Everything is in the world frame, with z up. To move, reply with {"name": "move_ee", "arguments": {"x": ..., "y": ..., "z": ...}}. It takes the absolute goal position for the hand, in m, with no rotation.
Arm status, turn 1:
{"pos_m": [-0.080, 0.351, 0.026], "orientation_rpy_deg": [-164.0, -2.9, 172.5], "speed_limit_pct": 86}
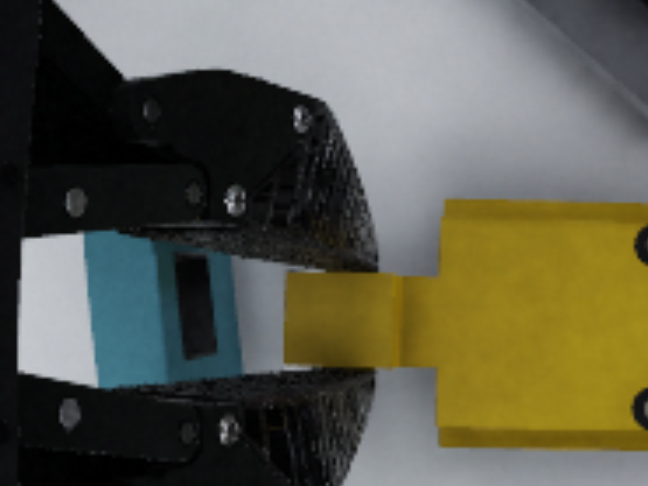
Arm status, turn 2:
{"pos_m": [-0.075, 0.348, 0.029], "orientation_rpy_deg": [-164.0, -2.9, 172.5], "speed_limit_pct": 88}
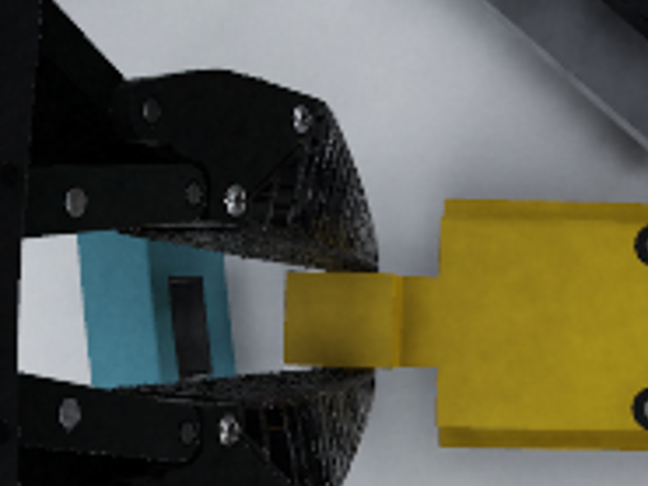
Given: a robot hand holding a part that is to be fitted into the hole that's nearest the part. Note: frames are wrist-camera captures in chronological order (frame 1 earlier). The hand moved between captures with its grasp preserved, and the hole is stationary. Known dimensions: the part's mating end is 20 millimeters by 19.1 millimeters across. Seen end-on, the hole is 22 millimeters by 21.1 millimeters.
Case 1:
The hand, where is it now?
[-0.075, 0.348, 0.029]

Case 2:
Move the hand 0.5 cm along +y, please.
{"name": "move_ee", "arguments": {"x": -0.075, "y": 0.353, "z": 0.029}}
